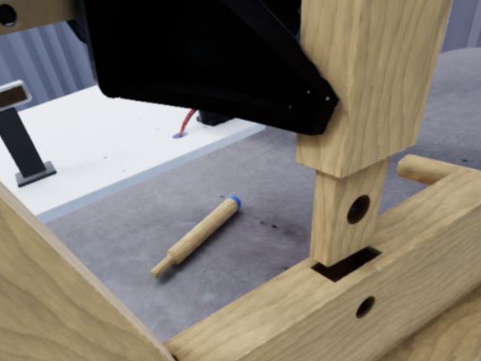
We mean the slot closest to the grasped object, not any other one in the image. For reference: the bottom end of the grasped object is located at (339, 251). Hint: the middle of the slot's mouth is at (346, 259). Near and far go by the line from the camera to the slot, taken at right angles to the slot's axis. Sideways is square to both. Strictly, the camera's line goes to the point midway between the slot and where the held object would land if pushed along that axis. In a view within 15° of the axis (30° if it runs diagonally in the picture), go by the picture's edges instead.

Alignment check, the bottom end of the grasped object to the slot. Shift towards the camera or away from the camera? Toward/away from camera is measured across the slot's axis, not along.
towards
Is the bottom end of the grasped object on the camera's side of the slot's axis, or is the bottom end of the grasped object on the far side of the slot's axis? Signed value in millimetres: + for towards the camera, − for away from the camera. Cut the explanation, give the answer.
-2.0
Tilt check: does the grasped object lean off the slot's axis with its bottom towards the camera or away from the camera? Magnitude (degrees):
towards, 1°
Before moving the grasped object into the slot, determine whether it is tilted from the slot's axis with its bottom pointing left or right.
left
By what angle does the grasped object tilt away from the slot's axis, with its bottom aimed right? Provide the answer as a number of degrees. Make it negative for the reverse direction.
-2
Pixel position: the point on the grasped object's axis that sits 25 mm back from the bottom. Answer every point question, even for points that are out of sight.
(349, 188)
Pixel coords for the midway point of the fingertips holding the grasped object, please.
(373, 109)
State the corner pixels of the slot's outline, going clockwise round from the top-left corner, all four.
(311, 267), (356, 240), (381, 252), (335, 281)
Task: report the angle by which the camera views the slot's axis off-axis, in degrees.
52°
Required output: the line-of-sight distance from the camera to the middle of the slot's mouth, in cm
14.1 cm
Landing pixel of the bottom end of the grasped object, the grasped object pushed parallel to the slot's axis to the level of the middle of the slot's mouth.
(339, 256)
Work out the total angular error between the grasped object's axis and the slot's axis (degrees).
3°
